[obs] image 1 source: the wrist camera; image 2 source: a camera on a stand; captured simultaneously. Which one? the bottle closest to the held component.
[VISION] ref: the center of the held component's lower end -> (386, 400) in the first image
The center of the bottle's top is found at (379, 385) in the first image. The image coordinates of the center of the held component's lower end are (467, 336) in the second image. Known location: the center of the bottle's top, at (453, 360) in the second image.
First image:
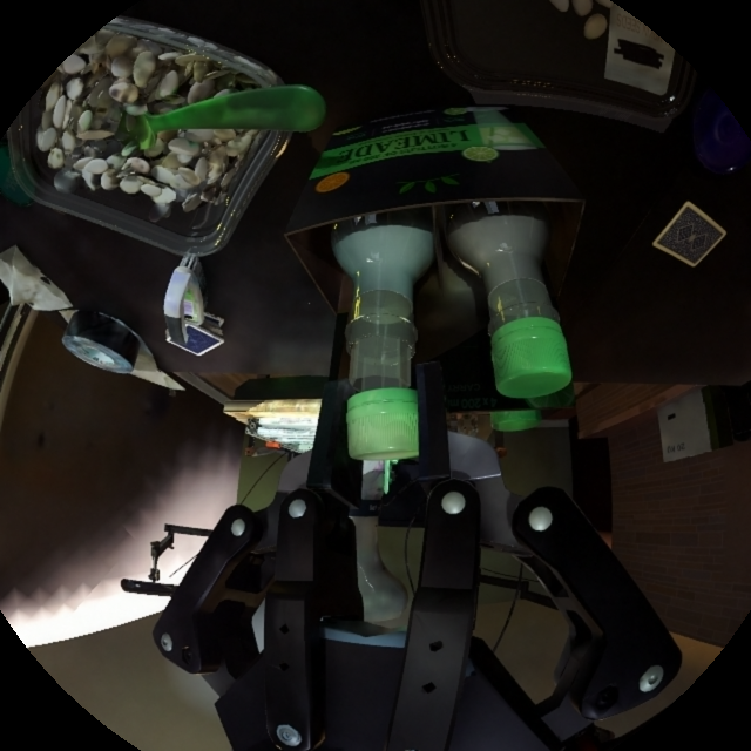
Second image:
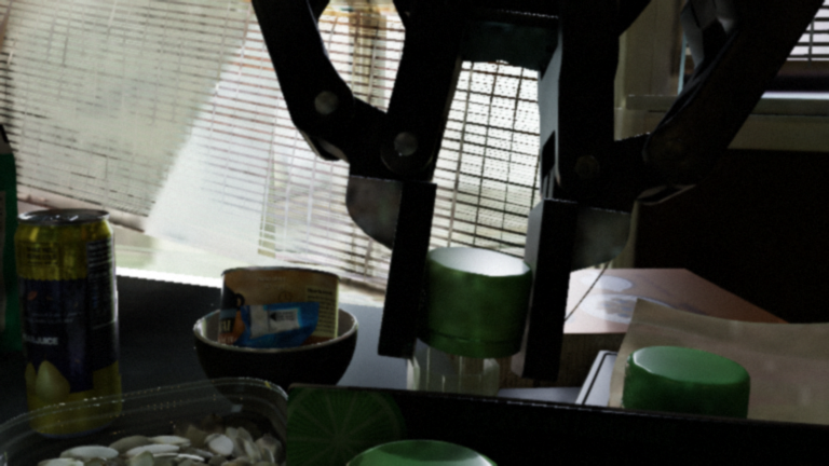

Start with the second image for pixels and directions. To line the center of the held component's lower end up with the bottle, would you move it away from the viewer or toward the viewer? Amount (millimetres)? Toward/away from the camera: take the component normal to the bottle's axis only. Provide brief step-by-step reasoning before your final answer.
The second image: leading end at (467, 336), bottle at (453, 360)
The first image: leading end at (386, 400), bottle at (379, 385)
Let g be the gap along the axis, d the offset away from the second image's camera, and s the offset to the right in the second image
s ≈ 3.1 mm
In the second image it looks 5.6 mm out along the axis: 0.94 g + 0.35 d = 5.6
In the first image it looks 4.6 mm out along the axis: 0.94 g - 0.34 d - 0.1 s = 4.6
Solving: g = 5.6 mm, d = 1.0 mm
=> 1.0 mm toward

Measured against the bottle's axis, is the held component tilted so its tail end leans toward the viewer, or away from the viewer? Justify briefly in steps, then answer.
Leading end at (467, 336)
10 mm back along its center line: (474, 294)
If it were straight, that would be at (469, 293)
The difference has a component of 0.5 px toward the viewer
At about 1.17 px/mm, that's 0.5 / 1.17 = 0.4 mm
Its tail end leans asin(0.4 / 10) = 2° that way, so its leading end points away from the viewer
=> Toward

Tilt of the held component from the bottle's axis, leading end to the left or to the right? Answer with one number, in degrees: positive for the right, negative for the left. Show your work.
Leading end at (467, 336)
10 mm back along its center line: (474, 294)
If it were straight, that would be at (469, 293)
The difference has a component of 4.2 px to the right
At about 4.53 px/mm, that's 4.2 / 4.53 = 0.9 mm
Its tail end leans asin(0.9 / 10) = 5° that way, so its leading end points to the left
=> -5
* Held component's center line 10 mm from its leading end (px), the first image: (388, 431)
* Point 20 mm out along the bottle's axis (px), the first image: (376, 446)
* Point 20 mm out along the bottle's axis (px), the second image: (456, 274)
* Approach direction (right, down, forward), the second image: [-0.03, 0.98, 0.18]
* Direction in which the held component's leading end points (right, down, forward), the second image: [-0.12, 0.97, 0.22]
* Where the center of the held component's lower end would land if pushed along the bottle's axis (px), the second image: (466, 359)
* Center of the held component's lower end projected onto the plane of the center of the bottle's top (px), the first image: (387, 384)
